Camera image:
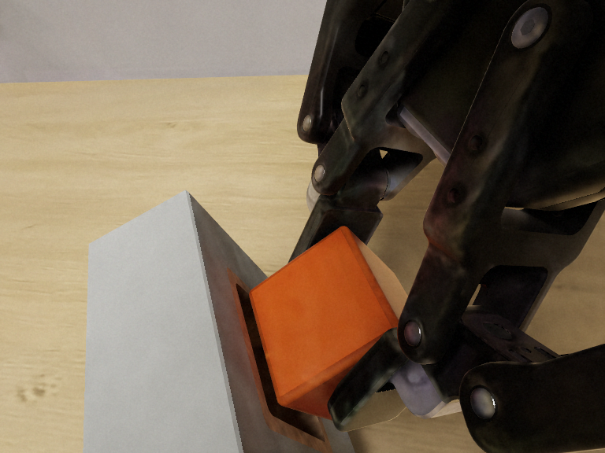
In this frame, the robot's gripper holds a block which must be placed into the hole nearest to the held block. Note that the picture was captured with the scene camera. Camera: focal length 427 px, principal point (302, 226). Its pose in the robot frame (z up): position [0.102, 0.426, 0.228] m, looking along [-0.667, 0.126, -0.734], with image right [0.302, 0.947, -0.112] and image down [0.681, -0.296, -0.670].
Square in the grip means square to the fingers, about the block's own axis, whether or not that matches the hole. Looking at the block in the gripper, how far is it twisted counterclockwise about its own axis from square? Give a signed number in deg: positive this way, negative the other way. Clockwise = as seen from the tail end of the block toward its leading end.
1

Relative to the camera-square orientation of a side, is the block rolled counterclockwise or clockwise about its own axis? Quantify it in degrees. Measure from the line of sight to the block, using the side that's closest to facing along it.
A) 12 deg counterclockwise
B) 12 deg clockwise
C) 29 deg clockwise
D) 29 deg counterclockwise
C

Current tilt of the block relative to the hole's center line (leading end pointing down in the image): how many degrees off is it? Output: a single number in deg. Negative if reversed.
5

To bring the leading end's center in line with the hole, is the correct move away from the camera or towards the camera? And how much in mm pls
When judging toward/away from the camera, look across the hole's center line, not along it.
3 mm towards

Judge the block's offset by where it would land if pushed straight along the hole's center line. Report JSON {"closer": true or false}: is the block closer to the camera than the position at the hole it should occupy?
{"closer": false}

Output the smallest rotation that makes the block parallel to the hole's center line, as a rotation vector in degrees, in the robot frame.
[-11, 0, 0]

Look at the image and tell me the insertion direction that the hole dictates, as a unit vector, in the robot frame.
[0.00, -0.96, -0.28]

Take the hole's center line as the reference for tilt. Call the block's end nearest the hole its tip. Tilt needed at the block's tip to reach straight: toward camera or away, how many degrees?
Toward, 10°

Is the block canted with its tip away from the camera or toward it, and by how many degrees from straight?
Tip away from the camera, 10°

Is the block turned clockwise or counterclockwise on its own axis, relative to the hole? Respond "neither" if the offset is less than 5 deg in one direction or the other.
neither

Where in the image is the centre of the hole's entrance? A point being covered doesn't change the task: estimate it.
(281, 363)

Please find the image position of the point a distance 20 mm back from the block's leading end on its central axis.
(346, 328)

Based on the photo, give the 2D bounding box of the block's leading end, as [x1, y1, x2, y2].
[245, 290, 345, 427]

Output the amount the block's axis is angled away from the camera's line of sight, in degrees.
67

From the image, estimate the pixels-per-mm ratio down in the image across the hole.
3.2

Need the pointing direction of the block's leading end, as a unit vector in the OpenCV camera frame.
[-0.79, 0.57, 0.23]

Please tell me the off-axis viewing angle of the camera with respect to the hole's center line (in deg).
75

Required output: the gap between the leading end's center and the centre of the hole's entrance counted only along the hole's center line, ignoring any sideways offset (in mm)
4

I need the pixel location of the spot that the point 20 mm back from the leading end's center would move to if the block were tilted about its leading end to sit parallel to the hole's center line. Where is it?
(350, 331)

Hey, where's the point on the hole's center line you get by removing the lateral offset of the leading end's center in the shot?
(292, 357)

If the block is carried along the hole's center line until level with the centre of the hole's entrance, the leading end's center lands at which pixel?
(284, 365)
